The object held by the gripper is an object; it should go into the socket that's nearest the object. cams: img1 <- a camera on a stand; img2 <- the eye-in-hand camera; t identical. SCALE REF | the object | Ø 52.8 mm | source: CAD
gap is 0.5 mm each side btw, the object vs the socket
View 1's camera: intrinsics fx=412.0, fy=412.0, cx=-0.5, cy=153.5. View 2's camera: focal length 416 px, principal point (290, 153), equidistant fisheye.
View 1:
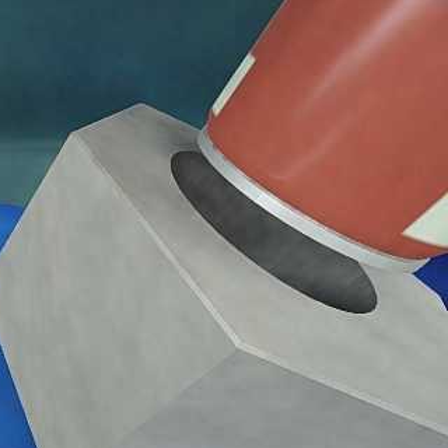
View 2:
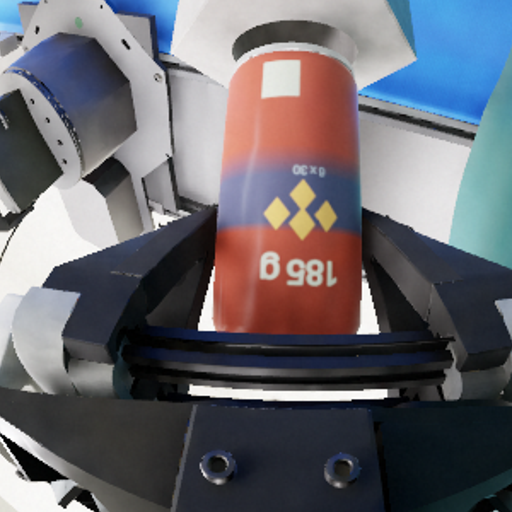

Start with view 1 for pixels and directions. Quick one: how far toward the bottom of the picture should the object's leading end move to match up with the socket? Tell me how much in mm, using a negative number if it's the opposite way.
-0.3
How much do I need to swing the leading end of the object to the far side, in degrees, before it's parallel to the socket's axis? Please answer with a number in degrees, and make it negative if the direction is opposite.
-1
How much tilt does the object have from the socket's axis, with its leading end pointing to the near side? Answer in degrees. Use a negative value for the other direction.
-1
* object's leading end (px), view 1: (297, 188)
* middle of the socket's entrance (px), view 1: (265, 217)
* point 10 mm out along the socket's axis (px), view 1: (295, 189)
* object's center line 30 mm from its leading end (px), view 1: (398, 76)
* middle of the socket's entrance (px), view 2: (294, 54)
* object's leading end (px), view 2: (293, 76)
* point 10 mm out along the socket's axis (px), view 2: (294, 75)
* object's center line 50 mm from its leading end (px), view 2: (290, 193)
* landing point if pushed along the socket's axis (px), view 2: (293, 54)
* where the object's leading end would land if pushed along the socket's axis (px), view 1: (266, 218)
